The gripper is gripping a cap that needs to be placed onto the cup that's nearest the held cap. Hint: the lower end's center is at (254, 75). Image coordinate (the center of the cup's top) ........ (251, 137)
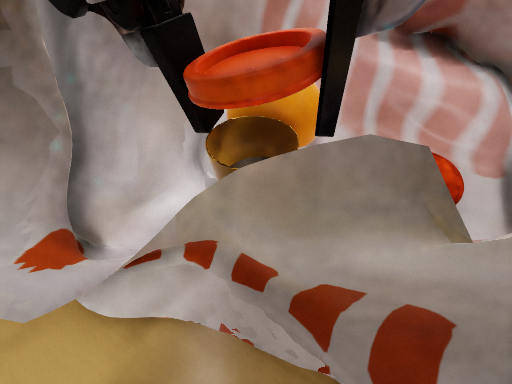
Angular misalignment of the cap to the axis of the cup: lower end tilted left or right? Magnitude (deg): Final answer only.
right, 10.3°
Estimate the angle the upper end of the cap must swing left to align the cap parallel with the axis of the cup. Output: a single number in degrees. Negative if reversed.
-10.3
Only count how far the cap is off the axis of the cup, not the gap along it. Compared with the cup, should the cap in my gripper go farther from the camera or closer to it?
It should go closer to the camera.
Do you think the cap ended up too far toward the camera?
No
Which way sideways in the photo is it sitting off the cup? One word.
right
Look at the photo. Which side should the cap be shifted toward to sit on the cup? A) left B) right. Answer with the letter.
A
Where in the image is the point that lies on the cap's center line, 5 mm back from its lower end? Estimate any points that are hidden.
(251, 59)
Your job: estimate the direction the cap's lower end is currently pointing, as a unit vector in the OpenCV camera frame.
[0.21, 0.60, 0.77]
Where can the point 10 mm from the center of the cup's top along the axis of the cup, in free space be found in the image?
(250, 117)
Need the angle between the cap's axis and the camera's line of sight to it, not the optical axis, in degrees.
74.3°
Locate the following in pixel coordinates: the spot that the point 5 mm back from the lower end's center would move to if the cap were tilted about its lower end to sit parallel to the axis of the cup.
(254, 59)
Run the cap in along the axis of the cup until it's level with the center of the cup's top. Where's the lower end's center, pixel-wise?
(256, 133)
